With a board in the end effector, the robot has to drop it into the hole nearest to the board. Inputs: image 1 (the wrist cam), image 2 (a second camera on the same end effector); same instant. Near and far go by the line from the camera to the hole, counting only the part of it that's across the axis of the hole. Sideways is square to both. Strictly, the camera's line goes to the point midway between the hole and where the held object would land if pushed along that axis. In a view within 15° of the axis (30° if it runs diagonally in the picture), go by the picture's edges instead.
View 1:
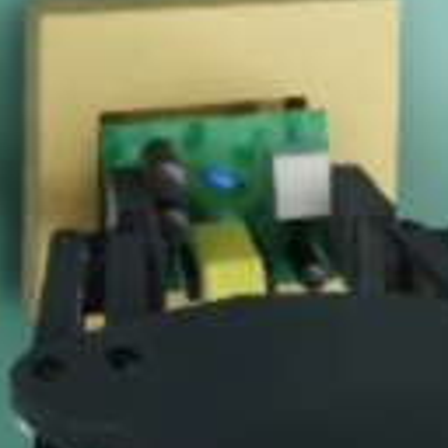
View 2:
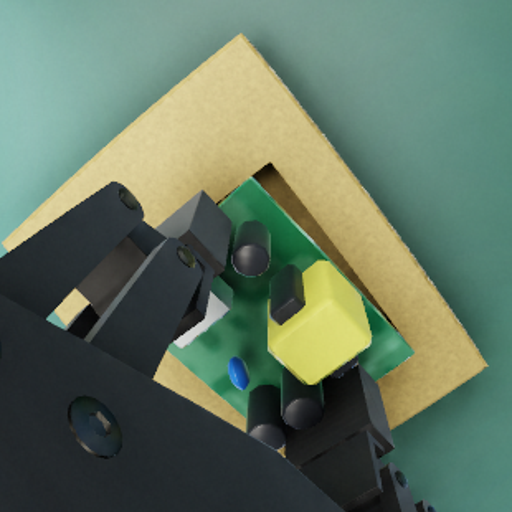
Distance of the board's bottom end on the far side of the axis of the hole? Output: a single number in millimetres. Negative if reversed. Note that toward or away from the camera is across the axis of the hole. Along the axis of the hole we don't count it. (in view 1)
-0.5
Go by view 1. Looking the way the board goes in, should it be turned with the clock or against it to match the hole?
With it
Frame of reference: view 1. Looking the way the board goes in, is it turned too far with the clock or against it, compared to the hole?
Against it
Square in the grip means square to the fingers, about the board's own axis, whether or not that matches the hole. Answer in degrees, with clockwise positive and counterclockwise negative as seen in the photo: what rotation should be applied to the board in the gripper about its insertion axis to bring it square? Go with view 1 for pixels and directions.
+3°
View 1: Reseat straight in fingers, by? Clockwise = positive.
+3°
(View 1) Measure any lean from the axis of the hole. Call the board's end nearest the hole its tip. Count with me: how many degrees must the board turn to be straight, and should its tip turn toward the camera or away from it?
9 degrees, toward the camera.
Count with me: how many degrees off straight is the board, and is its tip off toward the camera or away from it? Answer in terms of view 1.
9 degrees, away from the camera.
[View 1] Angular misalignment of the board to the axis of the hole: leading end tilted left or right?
right
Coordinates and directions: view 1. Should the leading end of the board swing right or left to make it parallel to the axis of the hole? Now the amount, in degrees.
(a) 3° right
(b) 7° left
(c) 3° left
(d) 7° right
b
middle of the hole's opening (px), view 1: [204, 186]
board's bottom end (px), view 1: [217, 200]
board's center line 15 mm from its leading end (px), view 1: [233, 234]
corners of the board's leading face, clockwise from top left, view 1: [99, 123], [324, 108], [335, 277], [109, 293]
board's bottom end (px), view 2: [267, 326]
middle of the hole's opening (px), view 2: [272, 311]
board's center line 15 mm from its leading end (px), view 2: [266, 370]
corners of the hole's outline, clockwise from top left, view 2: [131, 270], [270, 161], [413, 351], [273, 441]
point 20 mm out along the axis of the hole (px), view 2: [262, 347]
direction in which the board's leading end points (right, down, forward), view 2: [0.03, -0.41, 0.91]
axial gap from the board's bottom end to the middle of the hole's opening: 7.5 mm
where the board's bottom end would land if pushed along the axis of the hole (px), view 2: [271, 313]
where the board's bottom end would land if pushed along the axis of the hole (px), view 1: [203, 184]
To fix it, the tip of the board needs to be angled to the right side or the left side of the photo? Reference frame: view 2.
It needs to be angled to the right side.
